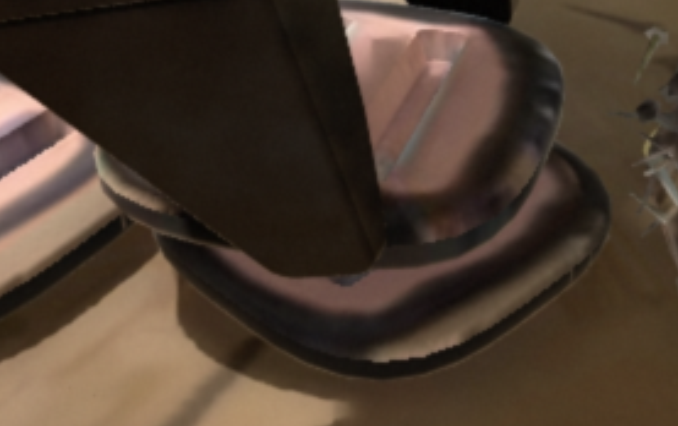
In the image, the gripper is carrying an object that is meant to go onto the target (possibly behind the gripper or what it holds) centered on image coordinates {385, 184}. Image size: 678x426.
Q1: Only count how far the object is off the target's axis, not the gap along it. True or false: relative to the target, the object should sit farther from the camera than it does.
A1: False
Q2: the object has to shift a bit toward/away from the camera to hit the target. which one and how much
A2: toward, 1.6 mm
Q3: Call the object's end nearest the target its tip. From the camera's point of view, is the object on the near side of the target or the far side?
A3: The far side.
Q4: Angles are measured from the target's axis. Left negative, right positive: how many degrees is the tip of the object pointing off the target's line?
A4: 2°
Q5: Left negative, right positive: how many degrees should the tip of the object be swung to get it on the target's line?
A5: -2°
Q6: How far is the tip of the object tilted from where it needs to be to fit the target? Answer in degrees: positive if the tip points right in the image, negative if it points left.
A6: +2°
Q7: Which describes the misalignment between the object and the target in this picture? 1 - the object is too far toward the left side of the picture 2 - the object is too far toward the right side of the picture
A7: 1
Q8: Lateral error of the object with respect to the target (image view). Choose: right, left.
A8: Left
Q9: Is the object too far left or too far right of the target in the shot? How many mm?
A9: Left, 4.2 mm
